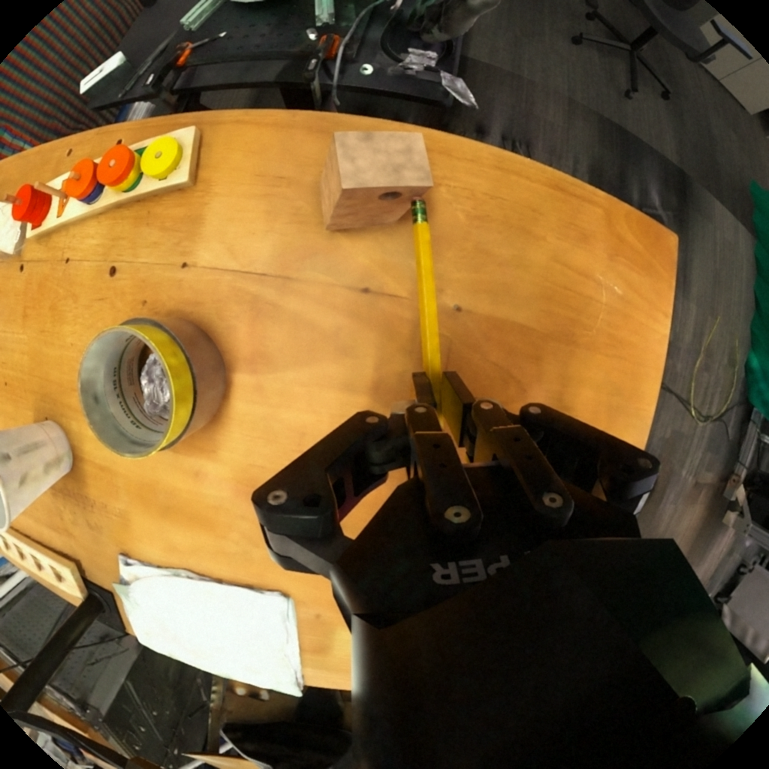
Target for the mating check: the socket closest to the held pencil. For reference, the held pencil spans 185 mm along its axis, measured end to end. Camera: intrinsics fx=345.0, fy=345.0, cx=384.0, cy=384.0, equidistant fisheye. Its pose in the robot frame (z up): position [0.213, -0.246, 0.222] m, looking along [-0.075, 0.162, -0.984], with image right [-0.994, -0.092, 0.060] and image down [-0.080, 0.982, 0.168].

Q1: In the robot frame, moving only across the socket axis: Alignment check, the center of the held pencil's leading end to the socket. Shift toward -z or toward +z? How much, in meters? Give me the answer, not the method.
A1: +z, 0.005 m
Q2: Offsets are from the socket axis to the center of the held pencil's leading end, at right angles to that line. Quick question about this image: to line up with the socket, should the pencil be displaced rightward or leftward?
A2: It should be displaced leftward.
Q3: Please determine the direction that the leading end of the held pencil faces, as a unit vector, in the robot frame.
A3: [0.13, -0.97, -0.20]
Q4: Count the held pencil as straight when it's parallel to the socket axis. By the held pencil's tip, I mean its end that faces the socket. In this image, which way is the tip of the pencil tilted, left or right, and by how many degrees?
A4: Right, 5 degrees
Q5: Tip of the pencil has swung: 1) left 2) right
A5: 2
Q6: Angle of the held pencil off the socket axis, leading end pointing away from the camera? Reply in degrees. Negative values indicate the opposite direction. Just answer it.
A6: +13
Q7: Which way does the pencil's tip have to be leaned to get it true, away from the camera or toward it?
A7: Toward
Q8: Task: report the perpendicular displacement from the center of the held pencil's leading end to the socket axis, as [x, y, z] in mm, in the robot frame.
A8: [15.8, 4.0, 5.3]
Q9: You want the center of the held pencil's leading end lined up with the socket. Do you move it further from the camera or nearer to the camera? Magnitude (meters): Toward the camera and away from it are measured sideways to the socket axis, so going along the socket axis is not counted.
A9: Nearer, 0.008 m
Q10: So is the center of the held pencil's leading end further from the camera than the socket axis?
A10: Yes
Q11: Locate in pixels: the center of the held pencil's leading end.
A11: [417, 197]
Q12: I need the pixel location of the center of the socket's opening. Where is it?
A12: [390, 196]
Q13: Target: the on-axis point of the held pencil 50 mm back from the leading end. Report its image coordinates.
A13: [425, 277]
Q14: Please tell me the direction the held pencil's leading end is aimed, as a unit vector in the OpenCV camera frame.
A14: [-0.05, -1.00, 0.03]
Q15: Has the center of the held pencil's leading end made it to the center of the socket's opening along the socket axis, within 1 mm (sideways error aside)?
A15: Yes
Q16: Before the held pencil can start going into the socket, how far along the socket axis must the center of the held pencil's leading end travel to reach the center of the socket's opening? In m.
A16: 0.001 m
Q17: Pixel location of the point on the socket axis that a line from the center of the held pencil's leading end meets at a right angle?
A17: [390, 197]
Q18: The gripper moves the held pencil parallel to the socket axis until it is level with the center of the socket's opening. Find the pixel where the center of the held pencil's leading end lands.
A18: [417, 196]
